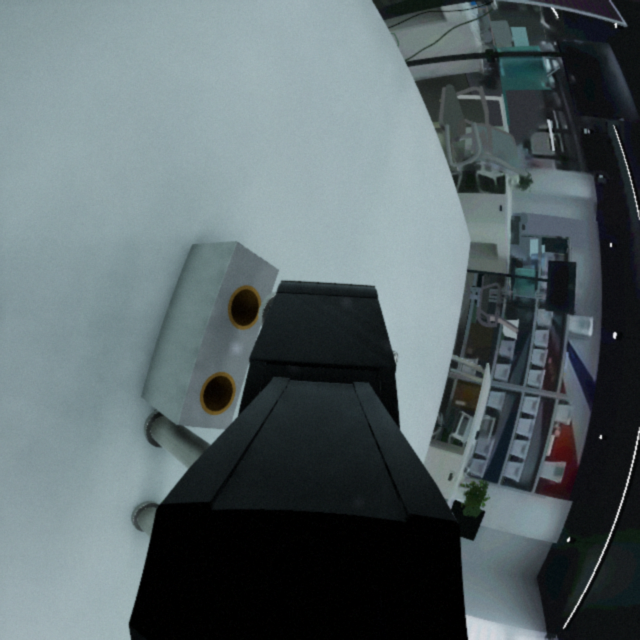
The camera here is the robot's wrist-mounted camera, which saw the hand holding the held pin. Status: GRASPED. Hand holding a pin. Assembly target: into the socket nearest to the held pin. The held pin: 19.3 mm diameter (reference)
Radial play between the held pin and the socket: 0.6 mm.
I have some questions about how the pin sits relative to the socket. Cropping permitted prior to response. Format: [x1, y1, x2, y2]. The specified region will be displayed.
[160, 240, 300, 380]
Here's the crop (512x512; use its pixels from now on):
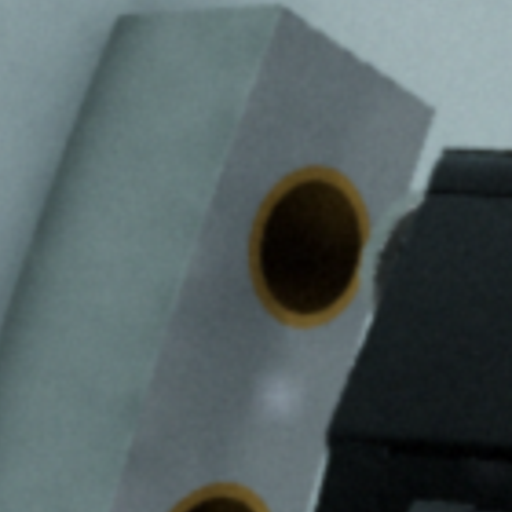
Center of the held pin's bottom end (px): (417,257)
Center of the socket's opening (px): (312,247)
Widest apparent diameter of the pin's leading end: 149 px
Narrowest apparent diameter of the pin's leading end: 104 px
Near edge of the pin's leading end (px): (362,247)
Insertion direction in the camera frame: [-0.81, -0.13, 0.57]
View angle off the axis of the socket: 41.8 degrees
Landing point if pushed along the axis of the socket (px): (270,234)
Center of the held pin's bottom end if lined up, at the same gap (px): (459,272)
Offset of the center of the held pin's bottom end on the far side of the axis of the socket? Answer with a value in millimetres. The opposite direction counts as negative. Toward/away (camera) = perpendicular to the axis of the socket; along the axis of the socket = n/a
-8.7
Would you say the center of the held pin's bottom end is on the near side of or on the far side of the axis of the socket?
Near side
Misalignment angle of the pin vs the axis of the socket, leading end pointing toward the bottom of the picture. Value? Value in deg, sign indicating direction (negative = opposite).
-12.8
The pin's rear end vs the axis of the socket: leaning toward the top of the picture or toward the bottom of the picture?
Down
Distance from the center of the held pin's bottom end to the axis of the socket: 8.7 mm
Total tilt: 13.1 degrees
